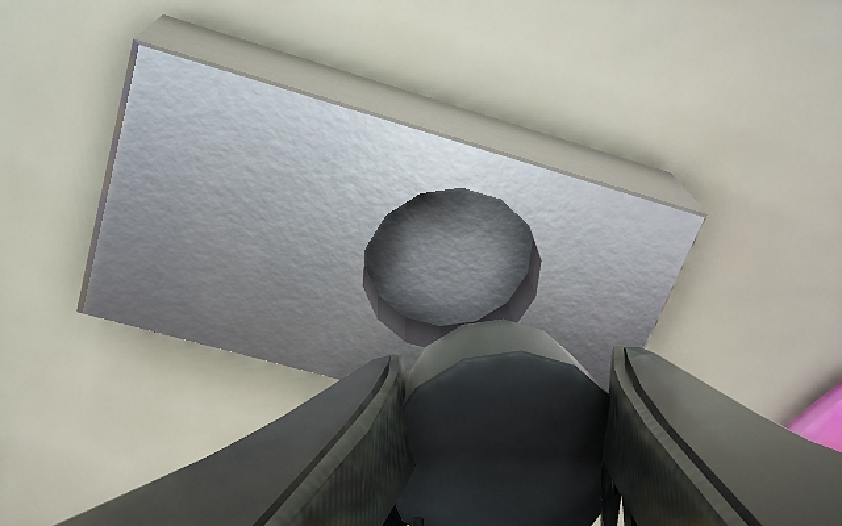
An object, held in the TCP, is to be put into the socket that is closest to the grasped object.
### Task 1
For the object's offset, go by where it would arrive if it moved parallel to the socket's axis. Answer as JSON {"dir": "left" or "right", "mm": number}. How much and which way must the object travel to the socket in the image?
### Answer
{"dir": "left", "mm": 2}
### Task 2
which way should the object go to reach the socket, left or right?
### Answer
left
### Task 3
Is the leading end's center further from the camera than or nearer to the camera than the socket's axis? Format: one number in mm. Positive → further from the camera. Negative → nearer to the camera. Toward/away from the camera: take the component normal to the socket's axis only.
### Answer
+4
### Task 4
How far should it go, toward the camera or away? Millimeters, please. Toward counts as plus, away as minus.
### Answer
+4 mm
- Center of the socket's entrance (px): (451, 273)
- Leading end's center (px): (491, 396)
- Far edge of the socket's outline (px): (467, 350)
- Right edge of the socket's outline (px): (541, 255)
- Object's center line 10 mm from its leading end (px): (503, 451)
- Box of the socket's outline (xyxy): [363, 188, 539, 351]
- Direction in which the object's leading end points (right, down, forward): [-0.04, -0.38, 0.92]
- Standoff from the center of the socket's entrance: 22 mm
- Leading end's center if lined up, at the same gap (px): (467, 363)
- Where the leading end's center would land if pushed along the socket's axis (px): (471, 302)
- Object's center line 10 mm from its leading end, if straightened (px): (503, 453)
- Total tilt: 1°
